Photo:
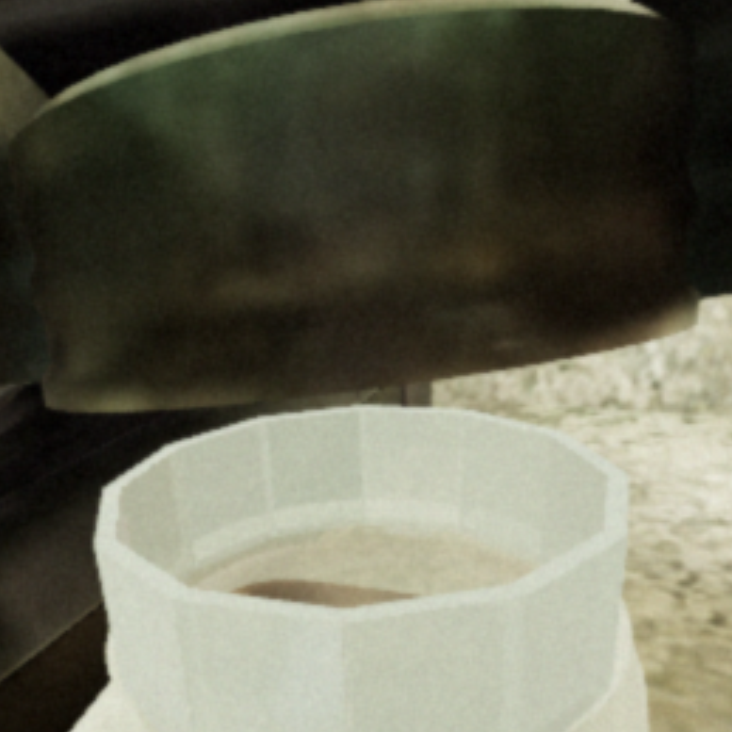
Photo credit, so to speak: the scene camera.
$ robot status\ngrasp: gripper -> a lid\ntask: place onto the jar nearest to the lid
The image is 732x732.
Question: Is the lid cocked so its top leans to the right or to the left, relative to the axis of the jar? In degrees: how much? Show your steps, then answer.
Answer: Bottom at [359, 356]
10 mm back along its center line: [344, 211]
If it were straight, that would be at [353, 210]
The difference has a component of 9.2 px to the left
At about 14.63 px/mm, that's 9.2 / 14.63 = 0.6 mm
Its top leans asin(0.6 / 10) = 3° that way, so its bottom points to the right
So: left, 3 degrees
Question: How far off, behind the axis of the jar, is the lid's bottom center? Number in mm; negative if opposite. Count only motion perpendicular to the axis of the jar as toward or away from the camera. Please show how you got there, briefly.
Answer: Bottom at [359, 356], jar at [354, 481]
Gap along the axis ≈ 8.9 mm
Pushed straight on, it lands at [363, 471]
Its miss has a component of 9.8 px away from the viewer
Scale that way ≈ 4.87 px/mm
Offset = 9.8 / 4.87 = 2.0 mm
So: 2.0
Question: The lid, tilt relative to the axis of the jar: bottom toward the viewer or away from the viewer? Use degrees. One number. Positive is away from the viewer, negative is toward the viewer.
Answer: -9
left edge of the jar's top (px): [101, 492]
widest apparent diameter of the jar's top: 539 px
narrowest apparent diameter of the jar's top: 210 px
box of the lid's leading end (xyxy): [45, 317, 699, 413]
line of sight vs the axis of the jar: 68 degrees
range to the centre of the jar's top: 6.0 cm
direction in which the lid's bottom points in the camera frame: [0.12, 0.96, 0.25]
